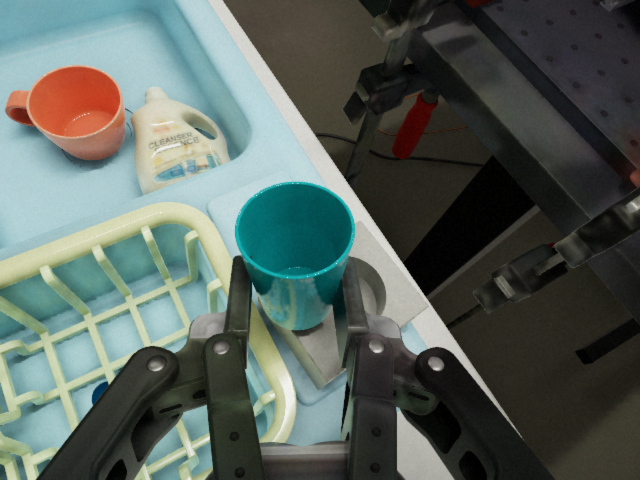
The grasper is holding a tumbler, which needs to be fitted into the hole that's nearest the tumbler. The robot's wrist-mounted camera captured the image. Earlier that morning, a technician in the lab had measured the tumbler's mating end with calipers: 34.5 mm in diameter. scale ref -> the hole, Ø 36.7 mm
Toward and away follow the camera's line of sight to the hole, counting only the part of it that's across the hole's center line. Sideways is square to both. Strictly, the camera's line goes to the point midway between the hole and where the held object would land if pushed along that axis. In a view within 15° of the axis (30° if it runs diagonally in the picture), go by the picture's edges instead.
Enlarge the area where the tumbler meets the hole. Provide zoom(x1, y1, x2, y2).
zoom(150, 170, 430, 450)
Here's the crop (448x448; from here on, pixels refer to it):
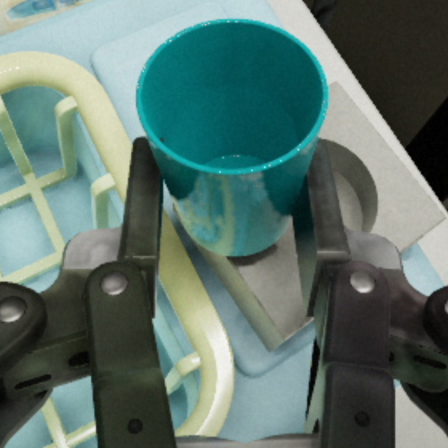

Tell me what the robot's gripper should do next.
Tilt the tumbler's upper end 10 degrees right and 7 degrees toward the camera, pivoting on its lower end. Shift the tumbler 19.0 mm right and 13.7 mm away from the camera. Then push it straight in.

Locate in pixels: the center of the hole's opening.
(315, 196)

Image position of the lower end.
(236, 204)

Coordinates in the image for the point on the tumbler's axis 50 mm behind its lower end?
(232, 98)

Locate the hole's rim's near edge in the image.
(290, 254)

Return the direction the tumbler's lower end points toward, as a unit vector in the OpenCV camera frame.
[-0.02, 0.56, 0.83]

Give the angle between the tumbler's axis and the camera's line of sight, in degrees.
27 degrees

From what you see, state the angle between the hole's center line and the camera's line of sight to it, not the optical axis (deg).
21 degrees

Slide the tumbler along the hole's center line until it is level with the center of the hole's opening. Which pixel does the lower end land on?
(234, 210)

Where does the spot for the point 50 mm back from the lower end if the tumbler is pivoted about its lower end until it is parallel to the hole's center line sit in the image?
(257, 134)
